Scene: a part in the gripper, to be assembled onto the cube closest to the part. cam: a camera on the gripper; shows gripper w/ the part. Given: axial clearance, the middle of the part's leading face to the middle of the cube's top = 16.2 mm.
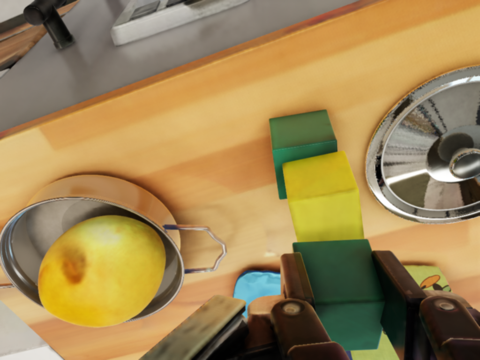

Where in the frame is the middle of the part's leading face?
(327, 265)
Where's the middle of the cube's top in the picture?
(328, 224)
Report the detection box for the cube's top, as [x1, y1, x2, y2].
[288, 189, 365, 255]
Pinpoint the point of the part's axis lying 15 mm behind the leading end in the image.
(334, 295)
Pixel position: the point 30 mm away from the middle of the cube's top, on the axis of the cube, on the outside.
(341, 279)
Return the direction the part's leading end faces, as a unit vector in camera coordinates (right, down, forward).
[-0.02, -0.60, 0.80]
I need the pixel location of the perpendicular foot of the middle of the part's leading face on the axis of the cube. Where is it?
(335, 252)
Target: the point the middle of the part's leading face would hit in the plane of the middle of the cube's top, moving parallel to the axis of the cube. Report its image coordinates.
(321, 237)
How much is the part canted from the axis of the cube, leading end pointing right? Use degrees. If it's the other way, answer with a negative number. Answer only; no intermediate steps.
-1
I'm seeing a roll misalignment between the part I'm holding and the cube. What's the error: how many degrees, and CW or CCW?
10° CW
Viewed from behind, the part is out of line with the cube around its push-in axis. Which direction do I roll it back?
Counterclockwise
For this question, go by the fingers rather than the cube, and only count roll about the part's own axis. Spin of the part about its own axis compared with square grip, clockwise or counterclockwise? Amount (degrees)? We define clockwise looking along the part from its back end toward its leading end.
1° counterclockwise
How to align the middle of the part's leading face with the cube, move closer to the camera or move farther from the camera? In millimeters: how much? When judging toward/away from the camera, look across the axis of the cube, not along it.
6.7 mm closer
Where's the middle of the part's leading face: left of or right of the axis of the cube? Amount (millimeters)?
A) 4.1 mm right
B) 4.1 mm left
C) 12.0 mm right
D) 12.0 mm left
B
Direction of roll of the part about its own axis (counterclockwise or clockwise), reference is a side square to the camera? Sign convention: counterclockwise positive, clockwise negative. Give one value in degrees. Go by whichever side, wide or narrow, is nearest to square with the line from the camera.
-13
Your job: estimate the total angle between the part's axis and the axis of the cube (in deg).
1
